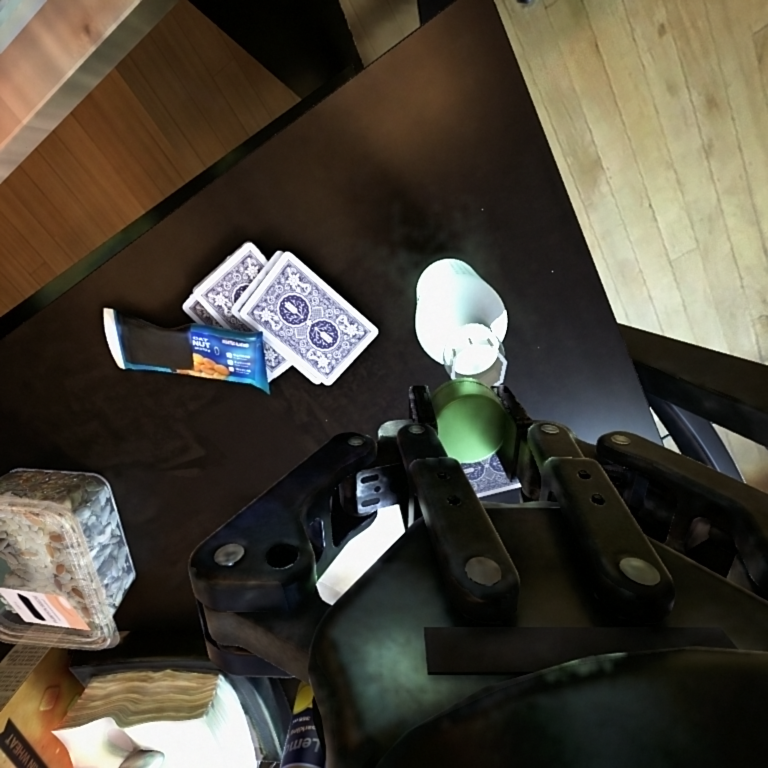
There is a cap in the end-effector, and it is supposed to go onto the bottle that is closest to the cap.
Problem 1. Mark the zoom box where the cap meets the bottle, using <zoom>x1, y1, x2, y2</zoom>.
<zoom>390, 320, 550, 480</zoom>
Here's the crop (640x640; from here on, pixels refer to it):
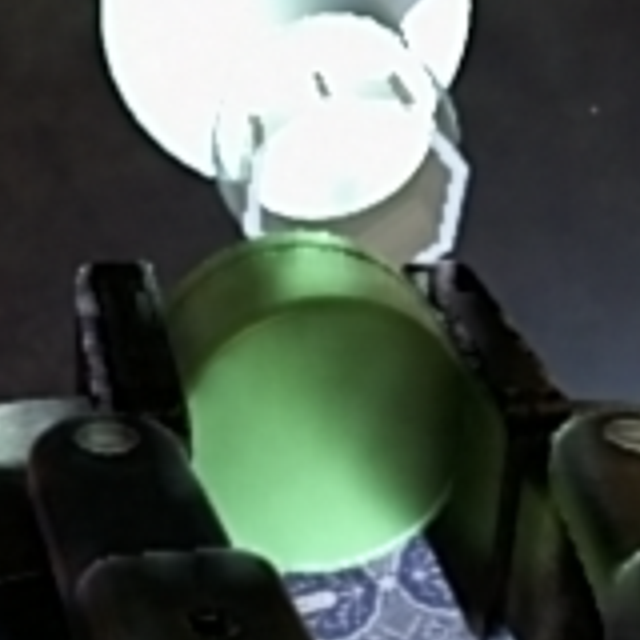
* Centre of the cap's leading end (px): (287, 364)
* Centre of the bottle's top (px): (354, 199)
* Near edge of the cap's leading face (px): (247, 238)
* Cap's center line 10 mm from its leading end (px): (306, 412)
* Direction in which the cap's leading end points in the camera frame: [0.00, -0.37, 0.93]
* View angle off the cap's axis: 27.2 degrees
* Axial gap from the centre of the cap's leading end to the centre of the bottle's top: 12 mm
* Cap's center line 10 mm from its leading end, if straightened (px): (299, 416)
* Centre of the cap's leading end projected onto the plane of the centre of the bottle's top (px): (274, 311)
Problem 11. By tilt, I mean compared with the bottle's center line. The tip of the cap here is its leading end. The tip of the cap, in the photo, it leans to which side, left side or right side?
left
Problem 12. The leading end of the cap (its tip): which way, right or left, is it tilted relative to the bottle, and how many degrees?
Left, 4.2°
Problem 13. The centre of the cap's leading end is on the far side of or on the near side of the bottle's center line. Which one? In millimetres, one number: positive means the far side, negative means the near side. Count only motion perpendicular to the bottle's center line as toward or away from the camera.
10
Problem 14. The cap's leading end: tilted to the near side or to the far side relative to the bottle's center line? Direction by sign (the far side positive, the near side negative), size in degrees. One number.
1.1
